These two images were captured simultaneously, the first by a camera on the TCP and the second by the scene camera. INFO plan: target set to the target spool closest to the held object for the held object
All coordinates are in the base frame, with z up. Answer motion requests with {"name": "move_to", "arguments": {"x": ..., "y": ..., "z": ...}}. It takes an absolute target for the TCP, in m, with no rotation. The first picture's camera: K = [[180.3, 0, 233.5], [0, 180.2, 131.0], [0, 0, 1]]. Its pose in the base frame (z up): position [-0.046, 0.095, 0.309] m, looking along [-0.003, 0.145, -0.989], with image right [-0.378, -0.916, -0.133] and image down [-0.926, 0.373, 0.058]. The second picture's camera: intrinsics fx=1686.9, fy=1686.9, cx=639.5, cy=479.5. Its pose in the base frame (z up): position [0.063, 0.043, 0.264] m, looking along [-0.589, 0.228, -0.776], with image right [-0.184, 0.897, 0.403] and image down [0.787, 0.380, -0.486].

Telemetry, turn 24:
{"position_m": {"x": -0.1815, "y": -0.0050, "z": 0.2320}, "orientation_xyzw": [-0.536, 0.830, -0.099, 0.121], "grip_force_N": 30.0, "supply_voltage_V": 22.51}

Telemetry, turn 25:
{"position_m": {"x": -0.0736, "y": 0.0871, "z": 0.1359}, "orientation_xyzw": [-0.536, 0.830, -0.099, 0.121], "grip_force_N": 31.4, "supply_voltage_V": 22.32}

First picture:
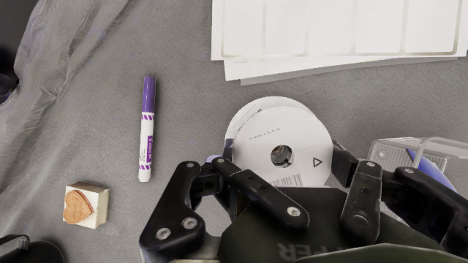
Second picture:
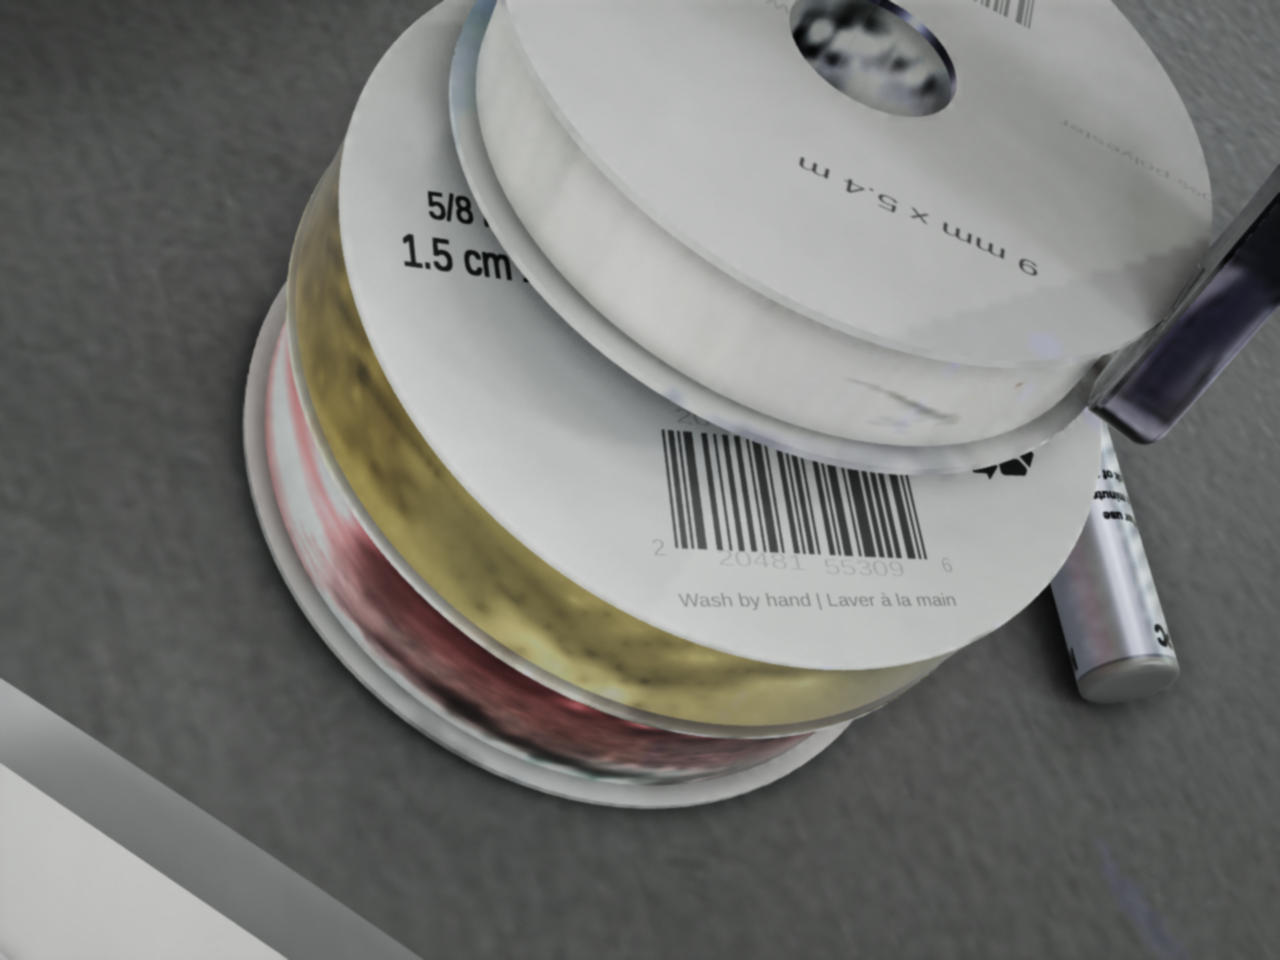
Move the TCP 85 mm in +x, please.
{"name": "move_to", "arguments": {"x": 0.0114, "y": 0.0871, "z": 0.1359}}
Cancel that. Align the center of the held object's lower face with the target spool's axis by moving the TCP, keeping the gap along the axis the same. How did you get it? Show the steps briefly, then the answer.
Now at {"x": -0.0736, "y": 0.0871, "z": 0.1359}
Move by {"x": 0.0049, "y": 0.0013, "z": 0.0000}
x: -0.0736 + 0.0049 = -0.0687
y: 0.0871 + 0.0013 = 0.0884
z: 0.1359 + 0.0000 = 0.1359
Final answer: {"name": "move_to", "arguments": {"x": -0.0687, "y": 0.0884, "z": 0.1359}}
